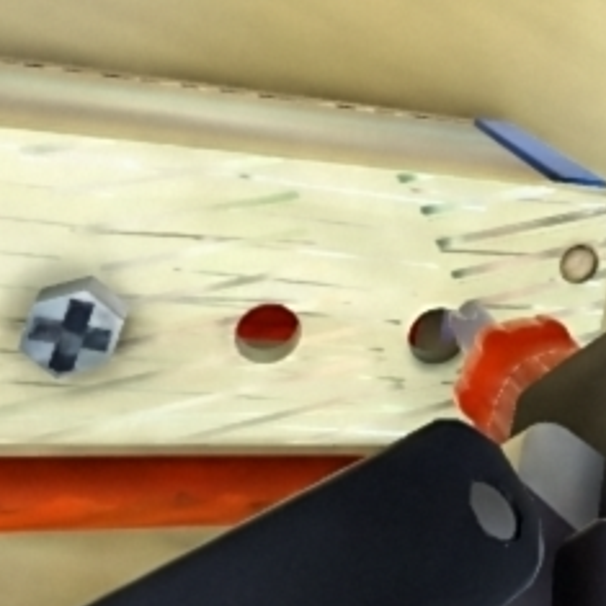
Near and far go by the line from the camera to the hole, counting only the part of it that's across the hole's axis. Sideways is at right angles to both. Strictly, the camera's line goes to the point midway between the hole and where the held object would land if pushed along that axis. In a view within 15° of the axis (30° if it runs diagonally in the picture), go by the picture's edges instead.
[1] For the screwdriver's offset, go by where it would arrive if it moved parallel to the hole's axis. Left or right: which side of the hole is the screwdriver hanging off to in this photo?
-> right
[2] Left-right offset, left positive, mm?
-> -7.0 mm
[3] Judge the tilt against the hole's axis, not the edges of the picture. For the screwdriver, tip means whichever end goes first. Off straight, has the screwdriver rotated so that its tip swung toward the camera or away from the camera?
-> Away from the camera
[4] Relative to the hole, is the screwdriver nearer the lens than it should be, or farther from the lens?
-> Nearer
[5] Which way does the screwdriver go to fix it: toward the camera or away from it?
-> Away from the camera, 8.2 mm.
